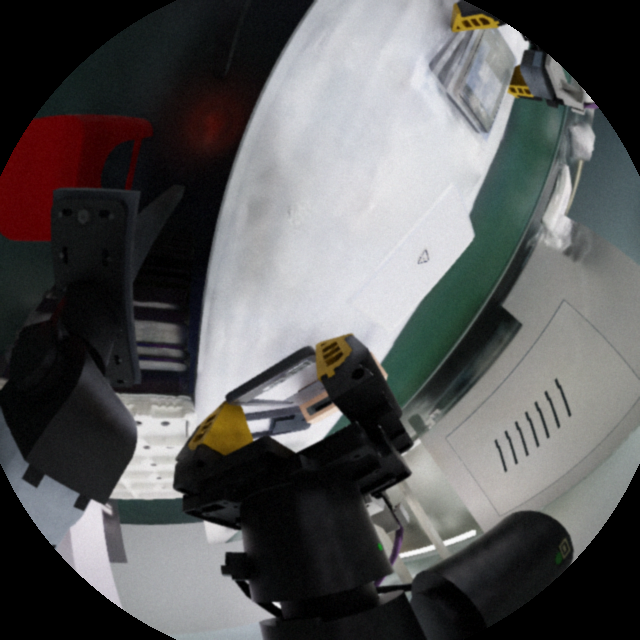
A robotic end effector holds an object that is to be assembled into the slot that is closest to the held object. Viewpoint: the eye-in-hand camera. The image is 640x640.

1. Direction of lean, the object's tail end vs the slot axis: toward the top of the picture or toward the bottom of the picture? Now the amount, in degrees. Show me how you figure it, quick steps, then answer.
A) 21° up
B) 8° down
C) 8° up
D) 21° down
Leading end at (321, 390)
50 mm back along its center line: (310, 387)
If it were straight, that would be at (312, 381)
The difference has a component of 5.9 px toward the bottom of the picture
At about 0.89 px/mm, that's 5.9 / 0.89 = 6.6 mm
Its tail end leans asin(6.6 / 50) = 8° that way, so its leading end points toward the top of the picture
Answer: B

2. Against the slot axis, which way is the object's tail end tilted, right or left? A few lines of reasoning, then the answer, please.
Leading end at (321, 390)
50 mm back along its center line: (310, 387)
If it were straight, that would be at (312, 381)
The difference has a component of 2.1 px left
At about 0.89 px/mm, that's 2.1 / 0.89 = 2.4 mm
Its tail end leans asin(2.4 / 50) = 3° that way, so its leading end points right
Answer: Left

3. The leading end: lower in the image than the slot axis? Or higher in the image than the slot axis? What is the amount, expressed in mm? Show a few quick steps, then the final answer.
Leading end at (321, 390), slot at (338, 395)
Gap along the axis ≈ 5.9 mm
Pushed straight in, it lands at (322, 391)
Its miss has a component of 4.7 px toward the top of the picture
Scale that way ≈ 0.75 px/mm
Offset = 4.7 / 0.75 = 6.3 mm
Answer: Higher, 6.3 mm
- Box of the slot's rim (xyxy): [310, 376, 366, 413]
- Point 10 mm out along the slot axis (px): (337, 393)
